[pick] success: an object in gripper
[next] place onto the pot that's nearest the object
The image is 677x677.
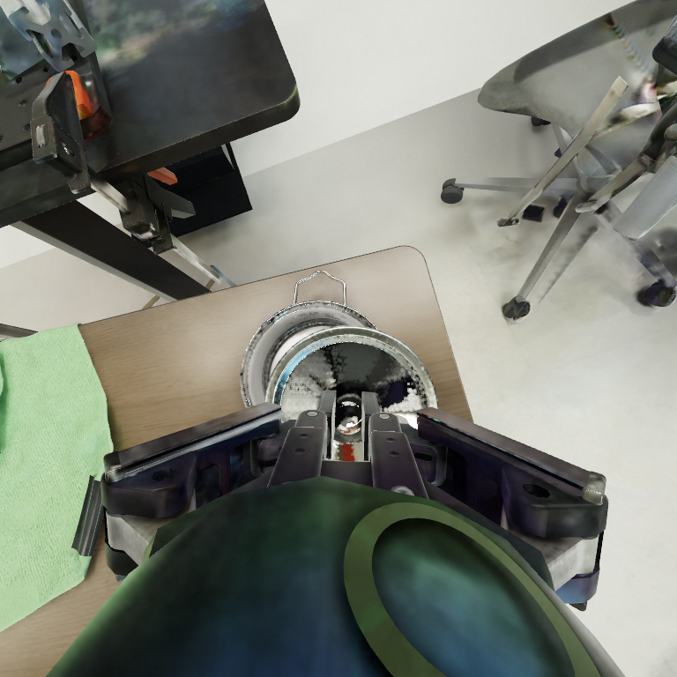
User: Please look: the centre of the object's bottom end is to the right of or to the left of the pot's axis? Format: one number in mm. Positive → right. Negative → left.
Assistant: 21.9

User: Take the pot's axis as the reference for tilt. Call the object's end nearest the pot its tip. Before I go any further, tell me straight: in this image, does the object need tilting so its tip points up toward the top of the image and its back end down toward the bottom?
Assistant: No

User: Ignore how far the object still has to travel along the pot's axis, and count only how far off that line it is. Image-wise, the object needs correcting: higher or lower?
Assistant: Higher

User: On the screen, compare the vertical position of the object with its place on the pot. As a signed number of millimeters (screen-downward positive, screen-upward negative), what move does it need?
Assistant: -21.3 mm

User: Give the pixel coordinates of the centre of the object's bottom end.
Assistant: (349, 410)

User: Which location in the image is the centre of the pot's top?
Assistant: (315, 375)

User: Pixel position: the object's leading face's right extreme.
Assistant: (424, 411)

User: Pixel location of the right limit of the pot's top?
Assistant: (395, 375)

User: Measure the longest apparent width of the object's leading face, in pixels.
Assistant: 148

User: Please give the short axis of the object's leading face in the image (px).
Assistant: 141

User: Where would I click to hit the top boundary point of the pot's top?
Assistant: (316, 299)

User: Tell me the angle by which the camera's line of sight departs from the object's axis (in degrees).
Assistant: 19.4

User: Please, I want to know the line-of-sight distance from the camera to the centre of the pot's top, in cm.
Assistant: 20.0 cm

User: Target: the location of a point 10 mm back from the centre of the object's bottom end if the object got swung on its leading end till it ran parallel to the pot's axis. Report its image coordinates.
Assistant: (348, 411)

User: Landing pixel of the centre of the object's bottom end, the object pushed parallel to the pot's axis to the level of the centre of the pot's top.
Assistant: (350, 409)

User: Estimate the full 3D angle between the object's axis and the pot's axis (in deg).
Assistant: 16.1
